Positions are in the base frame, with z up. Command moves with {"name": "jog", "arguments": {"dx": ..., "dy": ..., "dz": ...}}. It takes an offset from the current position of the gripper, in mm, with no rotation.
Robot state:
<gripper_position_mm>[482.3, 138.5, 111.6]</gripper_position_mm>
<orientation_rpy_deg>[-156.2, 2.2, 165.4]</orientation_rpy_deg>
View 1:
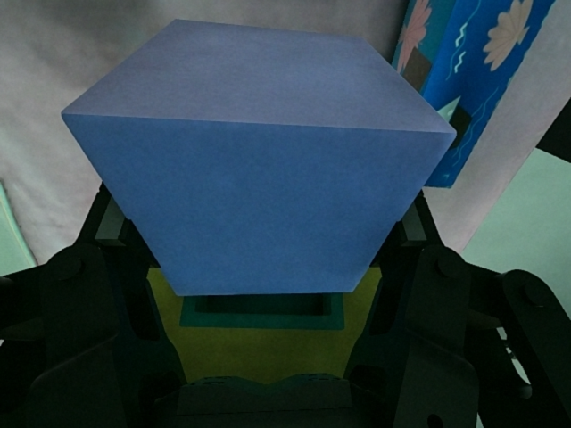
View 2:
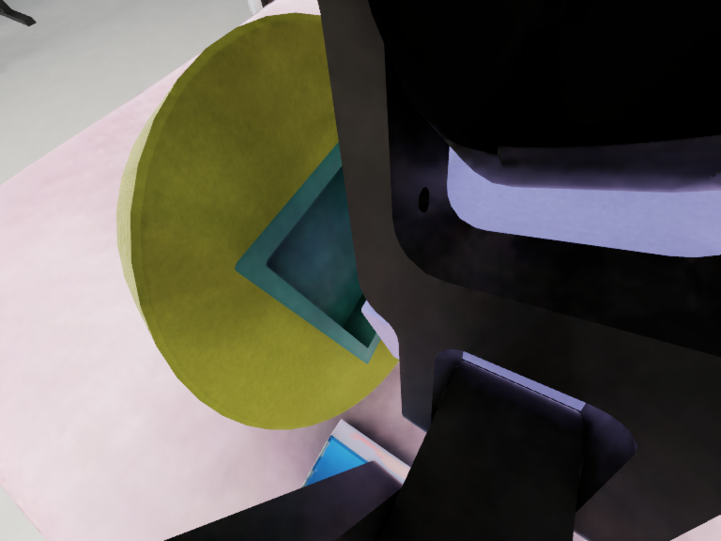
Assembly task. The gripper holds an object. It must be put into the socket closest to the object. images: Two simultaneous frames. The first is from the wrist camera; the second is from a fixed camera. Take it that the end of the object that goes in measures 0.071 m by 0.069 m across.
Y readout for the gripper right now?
138.5
